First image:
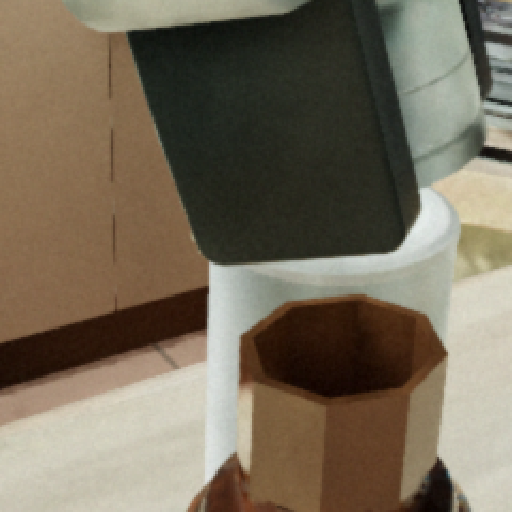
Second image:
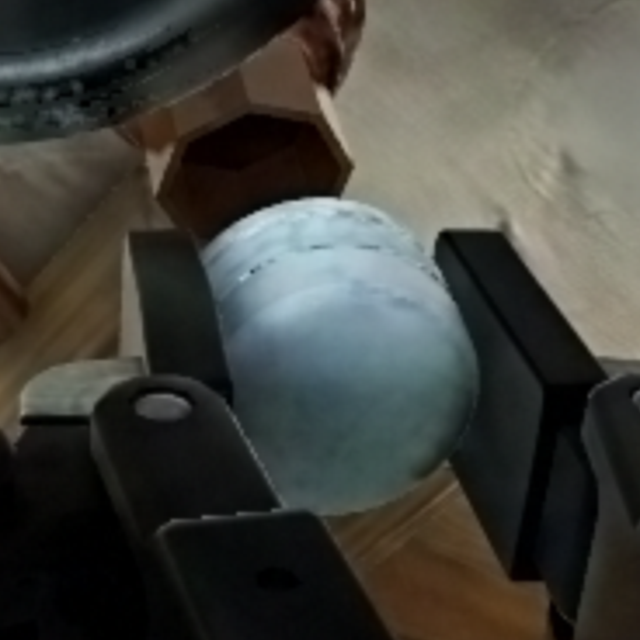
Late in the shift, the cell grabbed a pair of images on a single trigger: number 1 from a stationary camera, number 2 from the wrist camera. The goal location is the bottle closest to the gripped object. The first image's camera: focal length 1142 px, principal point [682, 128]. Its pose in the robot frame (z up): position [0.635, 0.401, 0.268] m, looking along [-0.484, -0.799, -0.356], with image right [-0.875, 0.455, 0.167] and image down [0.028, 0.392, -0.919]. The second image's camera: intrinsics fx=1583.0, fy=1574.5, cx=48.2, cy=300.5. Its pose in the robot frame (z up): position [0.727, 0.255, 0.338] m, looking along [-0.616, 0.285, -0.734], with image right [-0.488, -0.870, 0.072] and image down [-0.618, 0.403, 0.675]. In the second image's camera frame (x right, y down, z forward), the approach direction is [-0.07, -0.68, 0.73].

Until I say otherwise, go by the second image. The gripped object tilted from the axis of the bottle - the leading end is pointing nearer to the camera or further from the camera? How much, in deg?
further, 13.7°
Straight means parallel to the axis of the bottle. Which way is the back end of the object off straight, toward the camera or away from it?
Toward the camera, by 13.7°.
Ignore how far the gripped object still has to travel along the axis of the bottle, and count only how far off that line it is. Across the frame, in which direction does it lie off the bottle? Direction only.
right
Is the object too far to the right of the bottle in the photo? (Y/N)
Y
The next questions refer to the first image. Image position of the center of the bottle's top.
[345, 345]
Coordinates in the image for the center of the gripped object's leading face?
[359, 154]
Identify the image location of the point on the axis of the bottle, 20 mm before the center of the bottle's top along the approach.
[356, 197]
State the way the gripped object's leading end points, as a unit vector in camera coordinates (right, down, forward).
[0.07, 0.92, 0.38]
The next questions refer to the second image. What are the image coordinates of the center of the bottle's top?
[254, 182]
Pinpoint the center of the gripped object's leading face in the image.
[307, 315]
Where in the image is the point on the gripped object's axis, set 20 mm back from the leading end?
[344, 412]
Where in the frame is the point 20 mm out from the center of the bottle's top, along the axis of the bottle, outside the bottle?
[283, 291]
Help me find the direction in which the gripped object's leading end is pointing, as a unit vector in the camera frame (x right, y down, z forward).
[-0.04, -0.48, 0.88]
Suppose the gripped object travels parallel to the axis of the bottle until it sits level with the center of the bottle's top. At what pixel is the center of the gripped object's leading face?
[269, 178]
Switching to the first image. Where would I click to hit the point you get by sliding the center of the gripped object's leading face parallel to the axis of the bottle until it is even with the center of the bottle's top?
[345, 336]
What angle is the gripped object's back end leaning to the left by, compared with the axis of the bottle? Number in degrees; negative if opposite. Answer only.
13.8
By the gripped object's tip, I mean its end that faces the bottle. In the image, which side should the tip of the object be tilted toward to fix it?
Left
